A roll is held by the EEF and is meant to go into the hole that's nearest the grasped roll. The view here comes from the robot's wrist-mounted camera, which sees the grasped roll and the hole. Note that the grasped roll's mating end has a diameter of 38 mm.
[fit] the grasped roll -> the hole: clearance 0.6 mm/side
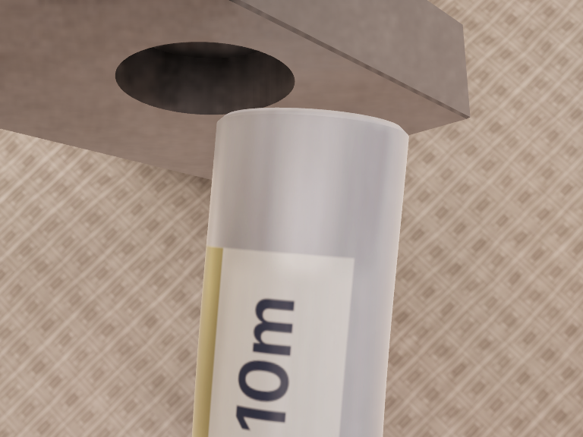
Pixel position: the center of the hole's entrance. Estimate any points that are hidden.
(206, 82)
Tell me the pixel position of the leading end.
(313, 124)
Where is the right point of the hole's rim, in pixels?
(295, 82)
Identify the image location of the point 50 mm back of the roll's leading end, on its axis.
(293, 378)
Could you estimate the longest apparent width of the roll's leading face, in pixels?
192 px
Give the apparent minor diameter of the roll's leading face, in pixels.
32 px
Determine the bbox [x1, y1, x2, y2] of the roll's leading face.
[217, 104, 409, 140]
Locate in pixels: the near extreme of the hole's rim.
(198, 41)
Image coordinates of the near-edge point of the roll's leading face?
(319, 106)
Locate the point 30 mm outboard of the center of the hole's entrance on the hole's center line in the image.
(205, 215)
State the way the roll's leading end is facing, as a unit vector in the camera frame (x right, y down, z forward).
[0.08, -1.00, 0.03]
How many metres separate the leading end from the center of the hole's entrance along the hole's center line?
0.0151 m
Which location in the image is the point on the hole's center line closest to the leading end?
(206, 148)
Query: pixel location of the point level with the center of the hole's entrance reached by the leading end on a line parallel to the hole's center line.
(310, 54)
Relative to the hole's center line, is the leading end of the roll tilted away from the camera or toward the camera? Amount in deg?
Toward, 11°
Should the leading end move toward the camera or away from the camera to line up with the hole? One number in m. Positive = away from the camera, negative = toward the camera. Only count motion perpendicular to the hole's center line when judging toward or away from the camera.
0.0142
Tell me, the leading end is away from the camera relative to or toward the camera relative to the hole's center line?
Toward
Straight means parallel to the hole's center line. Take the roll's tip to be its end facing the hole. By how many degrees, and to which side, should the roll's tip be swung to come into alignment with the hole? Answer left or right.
5 degrees, left
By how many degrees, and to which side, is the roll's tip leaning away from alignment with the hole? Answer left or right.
5 degrees, right
